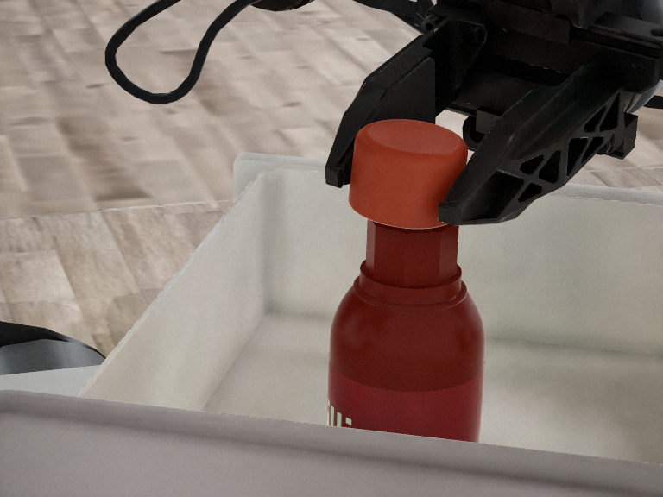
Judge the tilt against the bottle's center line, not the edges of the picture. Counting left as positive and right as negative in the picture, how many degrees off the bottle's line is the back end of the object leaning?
-4°
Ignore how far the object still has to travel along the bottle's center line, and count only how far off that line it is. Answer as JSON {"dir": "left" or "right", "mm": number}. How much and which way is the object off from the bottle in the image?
{"dir": "left", "mm": 2.5}
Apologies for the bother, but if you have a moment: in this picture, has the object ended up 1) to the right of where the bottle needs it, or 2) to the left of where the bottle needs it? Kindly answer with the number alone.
2
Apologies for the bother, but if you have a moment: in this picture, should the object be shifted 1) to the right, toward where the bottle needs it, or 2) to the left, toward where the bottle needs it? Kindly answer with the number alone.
1
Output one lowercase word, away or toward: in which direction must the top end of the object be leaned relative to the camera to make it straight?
away
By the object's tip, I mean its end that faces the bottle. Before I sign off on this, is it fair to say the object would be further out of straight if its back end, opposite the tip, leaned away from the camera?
No
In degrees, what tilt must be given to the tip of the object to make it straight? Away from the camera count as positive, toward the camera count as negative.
-3°
